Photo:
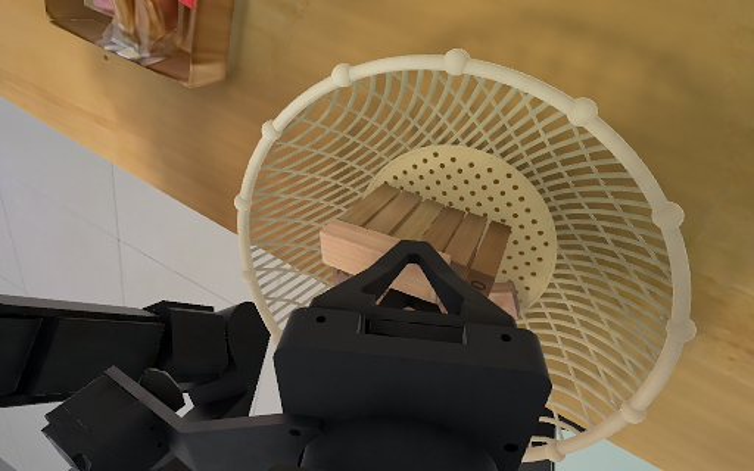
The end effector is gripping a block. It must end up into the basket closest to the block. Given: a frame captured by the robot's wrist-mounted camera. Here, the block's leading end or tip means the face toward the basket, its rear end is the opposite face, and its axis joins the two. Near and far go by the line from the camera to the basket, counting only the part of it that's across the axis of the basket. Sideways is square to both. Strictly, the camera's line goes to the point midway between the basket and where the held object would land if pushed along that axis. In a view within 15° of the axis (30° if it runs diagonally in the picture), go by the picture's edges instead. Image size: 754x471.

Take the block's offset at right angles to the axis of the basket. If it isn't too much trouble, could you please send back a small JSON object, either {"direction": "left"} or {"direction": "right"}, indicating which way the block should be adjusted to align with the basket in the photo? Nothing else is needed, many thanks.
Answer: {"direction": "right"}
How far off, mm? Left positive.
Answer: 26.0 mm
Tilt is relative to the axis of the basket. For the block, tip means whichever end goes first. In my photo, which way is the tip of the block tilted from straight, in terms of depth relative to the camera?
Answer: Toward the camera
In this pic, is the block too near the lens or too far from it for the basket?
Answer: Too near
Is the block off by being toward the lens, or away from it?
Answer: Toward the lens, 19.3 mm.
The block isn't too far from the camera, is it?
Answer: No, it isn't.
